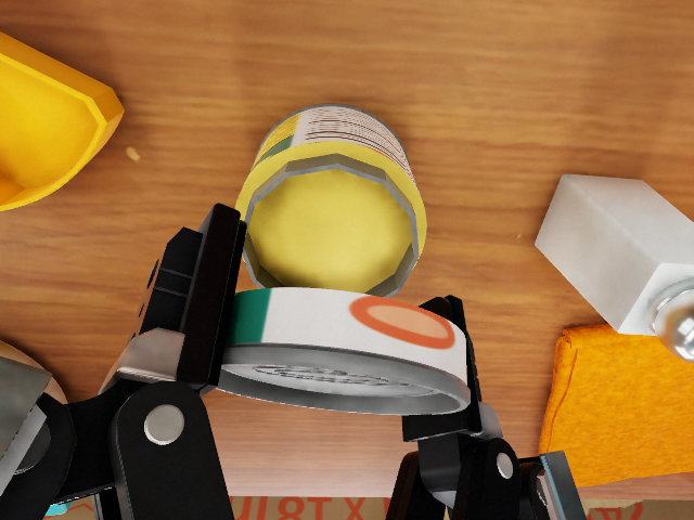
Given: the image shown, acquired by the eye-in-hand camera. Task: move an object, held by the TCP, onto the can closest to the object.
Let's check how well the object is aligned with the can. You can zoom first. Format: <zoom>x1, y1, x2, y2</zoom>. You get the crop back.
<zoom>150, 100, 570, 520</zoom>
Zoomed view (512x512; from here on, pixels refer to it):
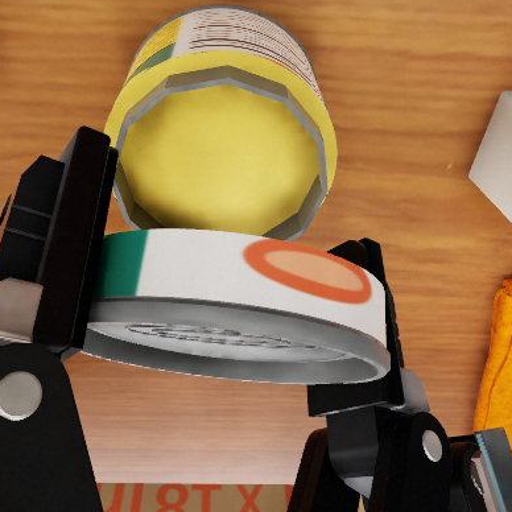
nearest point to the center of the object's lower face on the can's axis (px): (216, 271)
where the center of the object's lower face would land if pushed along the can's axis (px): (226, 198)

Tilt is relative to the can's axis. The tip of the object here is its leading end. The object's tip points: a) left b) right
b

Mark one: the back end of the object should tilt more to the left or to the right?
right
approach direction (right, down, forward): [-0.01, -0.56, 0.83]
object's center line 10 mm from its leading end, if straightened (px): (225, 326)

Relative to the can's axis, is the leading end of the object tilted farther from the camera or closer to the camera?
closer

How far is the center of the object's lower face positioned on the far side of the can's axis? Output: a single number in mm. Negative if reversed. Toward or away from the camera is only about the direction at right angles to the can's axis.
4.6

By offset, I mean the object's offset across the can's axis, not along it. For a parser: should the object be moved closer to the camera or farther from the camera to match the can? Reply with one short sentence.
It should be moved closer to the camera.
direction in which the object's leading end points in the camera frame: [0.10, -0.89, 0.44]

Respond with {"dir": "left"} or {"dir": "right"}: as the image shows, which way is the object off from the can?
{"dir": "right"}

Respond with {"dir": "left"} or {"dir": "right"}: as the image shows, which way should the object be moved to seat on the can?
{"dir": "left"}
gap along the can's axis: 32.8 mm
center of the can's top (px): (219, 183)
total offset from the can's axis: 5.0 mm
